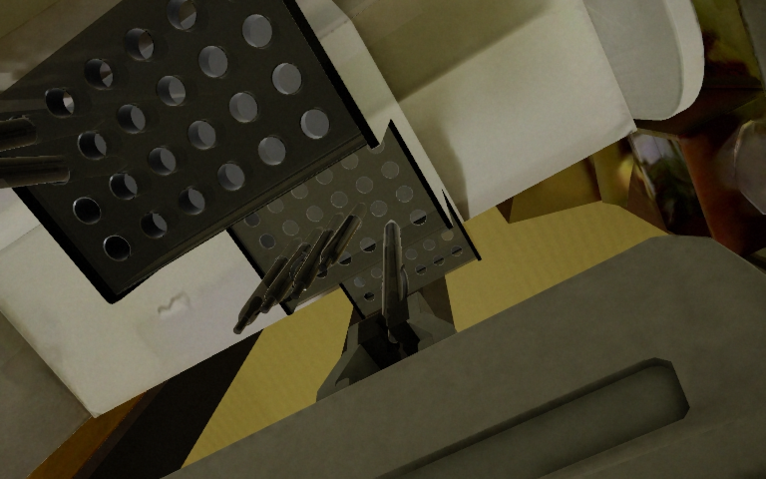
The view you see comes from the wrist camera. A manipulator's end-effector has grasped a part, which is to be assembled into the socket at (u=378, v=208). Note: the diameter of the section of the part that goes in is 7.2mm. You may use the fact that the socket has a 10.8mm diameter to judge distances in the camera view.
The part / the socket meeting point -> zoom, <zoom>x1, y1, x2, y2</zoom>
<zoom>350, 170, 450, 270</zoom>
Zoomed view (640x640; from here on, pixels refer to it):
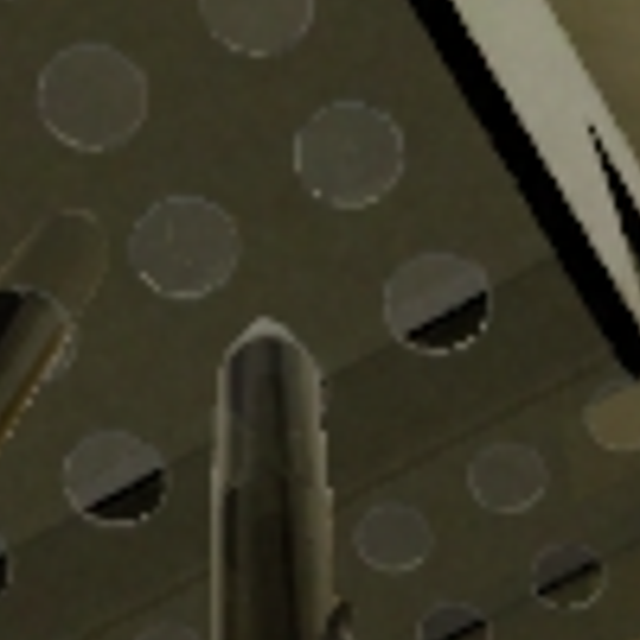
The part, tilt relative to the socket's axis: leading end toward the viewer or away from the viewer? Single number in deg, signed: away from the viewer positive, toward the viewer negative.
-3
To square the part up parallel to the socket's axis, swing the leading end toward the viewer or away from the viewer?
Away
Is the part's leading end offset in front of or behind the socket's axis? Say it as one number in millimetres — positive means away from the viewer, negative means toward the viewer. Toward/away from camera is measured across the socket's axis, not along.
6
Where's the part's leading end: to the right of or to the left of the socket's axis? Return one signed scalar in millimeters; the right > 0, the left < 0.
10
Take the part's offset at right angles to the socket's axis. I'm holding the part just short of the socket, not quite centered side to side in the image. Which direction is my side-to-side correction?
Leftward.
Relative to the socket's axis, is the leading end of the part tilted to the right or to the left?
Left
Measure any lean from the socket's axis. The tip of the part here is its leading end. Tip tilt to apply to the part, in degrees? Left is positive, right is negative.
-3°
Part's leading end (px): (266, 333)
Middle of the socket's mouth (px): (184, 249)
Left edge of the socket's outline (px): (133, 240)
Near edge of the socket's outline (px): (192, 200)
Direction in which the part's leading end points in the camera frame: [0.01, -0.36, 0.93]
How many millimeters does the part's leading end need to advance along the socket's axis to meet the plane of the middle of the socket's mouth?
Can't tell exactly when looking along the axis: roughly 0 to 29 mm. A look from the side would settle it.
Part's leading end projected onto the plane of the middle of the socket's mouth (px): (269, 314)
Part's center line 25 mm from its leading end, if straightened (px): (258, 402)
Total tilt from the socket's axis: 4°
